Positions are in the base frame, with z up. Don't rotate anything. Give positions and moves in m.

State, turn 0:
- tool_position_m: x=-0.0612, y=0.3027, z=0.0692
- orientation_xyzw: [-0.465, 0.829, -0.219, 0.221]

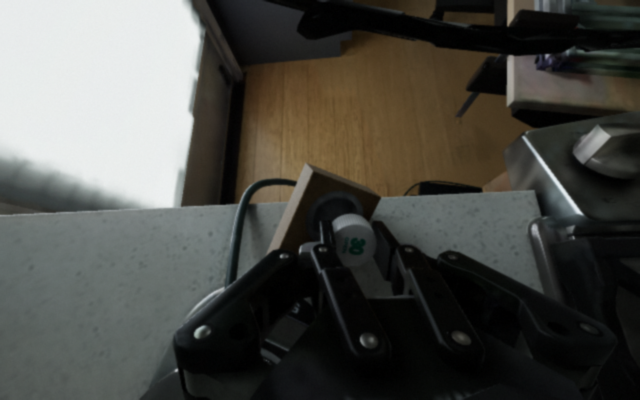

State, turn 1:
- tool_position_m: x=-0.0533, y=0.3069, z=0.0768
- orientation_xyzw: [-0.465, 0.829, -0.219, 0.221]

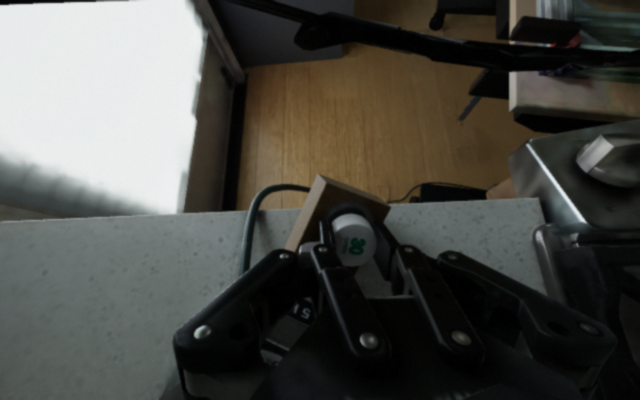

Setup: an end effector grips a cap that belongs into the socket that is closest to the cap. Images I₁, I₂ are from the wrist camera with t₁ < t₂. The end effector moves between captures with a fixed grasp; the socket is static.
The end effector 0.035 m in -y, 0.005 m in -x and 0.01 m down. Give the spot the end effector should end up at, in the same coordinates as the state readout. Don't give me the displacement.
x=-0.0583, y=0.2719, z=0.0668
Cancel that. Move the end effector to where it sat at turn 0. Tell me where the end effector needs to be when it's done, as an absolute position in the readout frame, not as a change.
x=-0.0612, y=0.3027, z=0.0692
